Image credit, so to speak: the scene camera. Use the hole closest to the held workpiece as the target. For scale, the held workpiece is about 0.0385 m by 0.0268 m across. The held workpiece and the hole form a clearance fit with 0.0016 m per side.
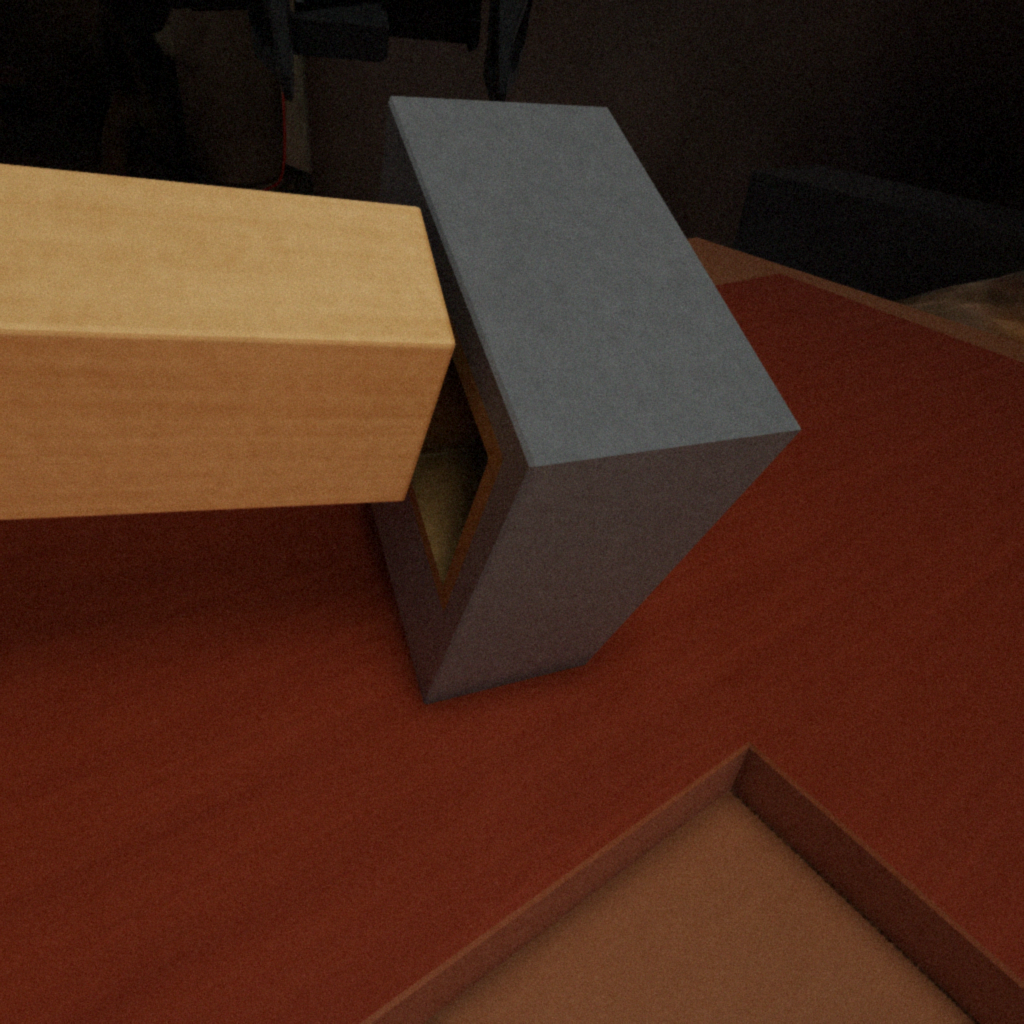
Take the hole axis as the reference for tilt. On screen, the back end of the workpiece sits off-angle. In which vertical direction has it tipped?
Up

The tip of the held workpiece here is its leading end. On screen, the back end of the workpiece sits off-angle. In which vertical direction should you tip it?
Down

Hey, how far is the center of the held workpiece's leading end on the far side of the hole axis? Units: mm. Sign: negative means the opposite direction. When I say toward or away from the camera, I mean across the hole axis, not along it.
-9.0

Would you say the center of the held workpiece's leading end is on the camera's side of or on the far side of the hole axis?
camera's side

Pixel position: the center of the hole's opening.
[438, 457]

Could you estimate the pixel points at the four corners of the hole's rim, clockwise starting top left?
[433, 305], [488, 458], [442, 586], [404, 456]

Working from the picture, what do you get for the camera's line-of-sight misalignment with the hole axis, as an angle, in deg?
74

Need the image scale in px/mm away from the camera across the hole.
1.6

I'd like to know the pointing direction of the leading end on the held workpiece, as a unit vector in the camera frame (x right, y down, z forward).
[0.93, -0.05, 0.37]

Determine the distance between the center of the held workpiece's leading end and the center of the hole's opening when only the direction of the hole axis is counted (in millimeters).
5.0

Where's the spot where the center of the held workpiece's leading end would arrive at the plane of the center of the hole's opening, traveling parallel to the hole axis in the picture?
[442, 363]

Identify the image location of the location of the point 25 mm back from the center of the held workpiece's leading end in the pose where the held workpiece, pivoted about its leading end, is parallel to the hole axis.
[245, 379]
